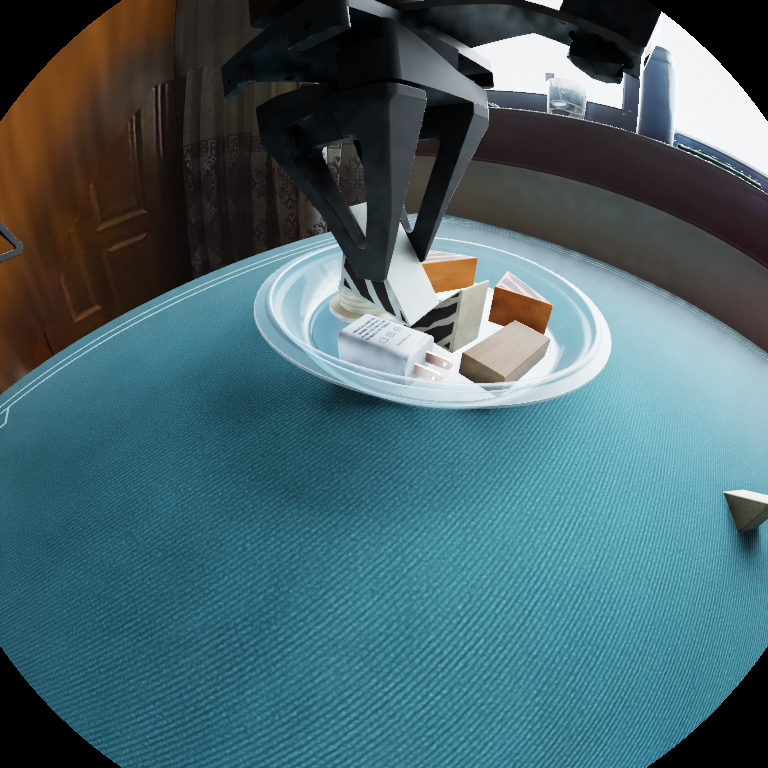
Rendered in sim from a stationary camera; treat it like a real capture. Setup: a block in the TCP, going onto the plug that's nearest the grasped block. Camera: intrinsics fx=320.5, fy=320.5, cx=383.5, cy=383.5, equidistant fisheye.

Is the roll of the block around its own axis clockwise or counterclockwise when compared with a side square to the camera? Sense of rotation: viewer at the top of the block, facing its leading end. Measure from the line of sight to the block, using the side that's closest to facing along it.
Clockwise
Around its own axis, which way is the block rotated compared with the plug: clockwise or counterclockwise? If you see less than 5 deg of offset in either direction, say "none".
none
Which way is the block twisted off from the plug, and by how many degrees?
Clockwise, 3°
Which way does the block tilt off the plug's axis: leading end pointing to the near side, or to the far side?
Far side
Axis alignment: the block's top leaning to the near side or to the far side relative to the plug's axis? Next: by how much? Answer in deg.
10 deg to the near side
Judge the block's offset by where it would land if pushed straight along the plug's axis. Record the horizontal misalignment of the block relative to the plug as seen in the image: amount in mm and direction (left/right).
2 mm right
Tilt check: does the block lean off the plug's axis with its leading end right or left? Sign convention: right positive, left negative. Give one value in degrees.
-9
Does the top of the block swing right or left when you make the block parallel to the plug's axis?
Left
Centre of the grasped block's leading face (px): (389, 294)
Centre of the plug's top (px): (385, 332)
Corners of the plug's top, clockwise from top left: (337, 331), (366, 311), (434, 334), (409, 358)
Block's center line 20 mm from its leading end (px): (397, 259)
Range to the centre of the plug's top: 16.7 cm
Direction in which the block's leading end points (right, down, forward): [-0.16, 0.63, 0.76]
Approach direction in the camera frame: [-0.01, 0.76, 0.65]
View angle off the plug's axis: 59 deg
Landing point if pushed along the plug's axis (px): (389, 332)
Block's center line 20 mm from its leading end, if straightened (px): (390, 256)
